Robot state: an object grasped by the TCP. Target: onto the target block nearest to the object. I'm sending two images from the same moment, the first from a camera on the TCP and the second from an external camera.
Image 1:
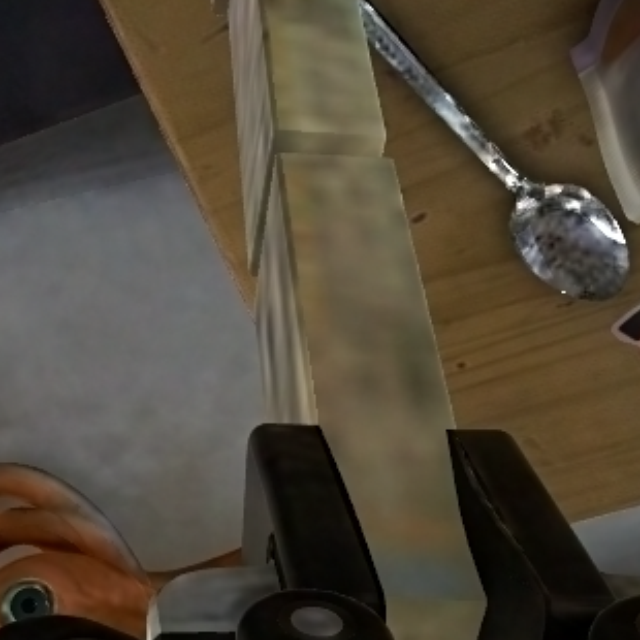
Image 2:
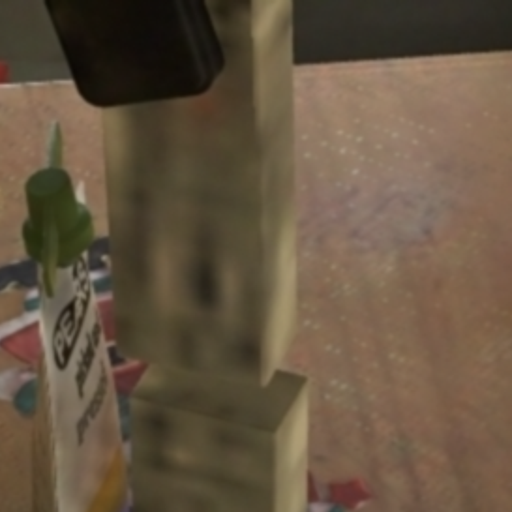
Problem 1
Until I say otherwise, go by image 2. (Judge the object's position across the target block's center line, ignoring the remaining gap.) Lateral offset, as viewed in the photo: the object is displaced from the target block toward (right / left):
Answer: Left
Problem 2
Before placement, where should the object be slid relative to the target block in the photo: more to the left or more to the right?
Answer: It should be slid more to the right.
